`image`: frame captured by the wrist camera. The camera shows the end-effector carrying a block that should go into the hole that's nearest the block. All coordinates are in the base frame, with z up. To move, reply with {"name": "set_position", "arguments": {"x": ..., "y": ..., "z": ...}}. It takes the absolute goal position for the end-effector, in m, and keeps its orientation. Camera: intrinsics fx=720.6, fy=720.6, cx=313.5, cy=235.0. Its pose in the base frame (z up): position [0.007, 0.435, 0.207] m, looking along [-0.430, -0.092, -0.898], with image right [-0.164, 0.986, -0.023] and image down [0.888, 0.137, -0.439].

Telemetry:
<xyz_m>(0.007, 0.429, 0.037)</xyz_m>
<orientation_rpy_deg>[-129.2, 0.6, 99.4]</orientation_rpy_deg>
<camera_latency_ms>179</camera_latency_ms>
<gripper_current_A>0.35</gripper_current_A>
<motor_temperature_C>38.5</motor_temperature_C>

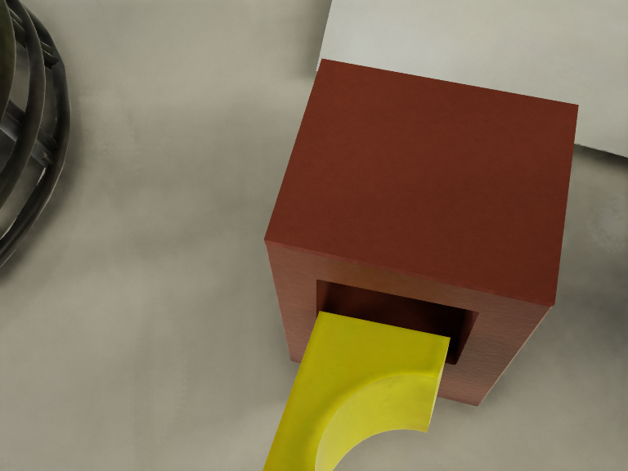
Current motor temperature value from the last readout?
38.5 C

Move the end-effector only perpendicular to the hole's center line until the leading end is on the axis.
{"name": "set_position", "arguments": {"x": 0.007, "y": 0.430, "z": 0.047}}
